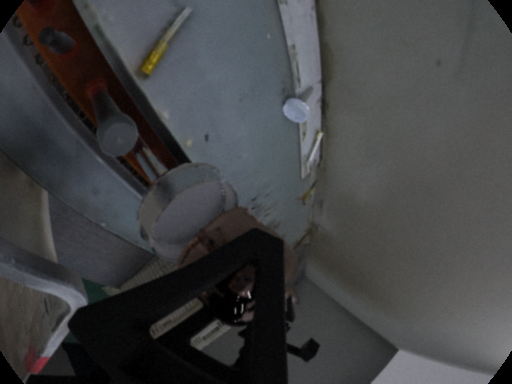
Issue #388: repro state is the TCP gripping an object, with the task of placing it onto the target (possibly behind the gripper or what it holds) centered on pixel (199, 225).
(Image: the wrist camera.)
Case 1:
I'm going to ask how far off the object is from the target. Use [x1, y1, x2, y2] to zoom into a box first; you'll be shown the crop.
[130, 130, 290, 290]
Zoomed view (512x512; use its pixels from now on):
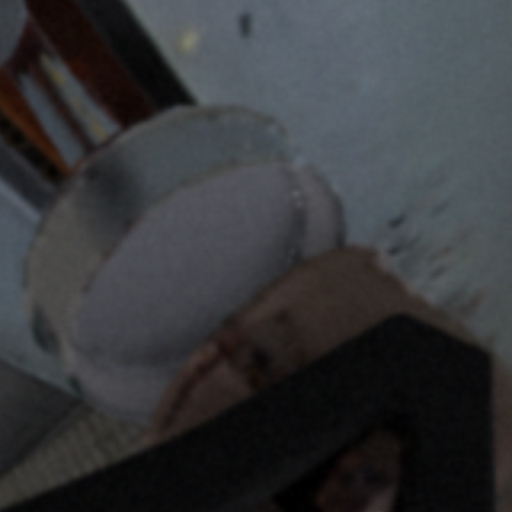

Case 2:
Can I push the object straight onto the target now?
No. Tilt the object's back end 7° toward the viewer, pivoting on its leading end. Shift the object 17.6 mm toward the viewer. Then push it straight on.

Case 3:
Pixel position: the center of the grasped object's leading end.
(276, 372)

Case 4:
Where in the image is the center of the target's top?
(220, 306)

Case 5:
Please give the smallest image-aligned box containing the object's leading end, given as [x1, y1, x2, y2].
[141, 243, 390, 482]

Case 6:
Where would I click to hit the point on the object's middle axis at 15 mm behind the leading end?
(337, 433)

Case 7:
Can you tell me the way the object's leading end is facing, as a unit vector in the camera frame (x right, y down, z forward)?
[-0.72, -0.58, 0.39]

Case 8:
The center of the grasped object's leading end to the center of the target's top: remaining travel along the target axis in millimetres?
5.6 mm

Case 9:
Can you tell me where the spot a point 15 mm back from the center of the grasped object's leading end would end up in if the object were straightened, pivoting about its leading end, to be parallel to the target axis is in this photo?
(332, 433)

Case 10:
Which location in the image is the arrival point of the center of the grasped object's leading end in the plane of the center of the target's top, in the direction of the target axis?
(257, 351)
